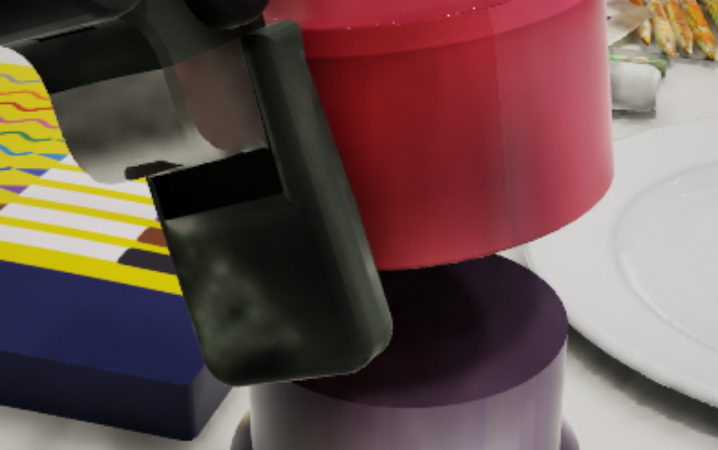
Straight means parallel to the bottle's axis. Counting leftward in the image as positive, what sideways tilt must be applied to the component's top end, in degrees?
-7.0°

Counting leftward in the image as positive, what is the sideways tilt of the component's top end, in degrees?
7.0°

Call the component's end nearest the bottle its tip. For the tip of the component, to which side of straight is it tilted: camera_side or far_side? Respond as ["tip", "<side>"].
["tip", "camera_side"]
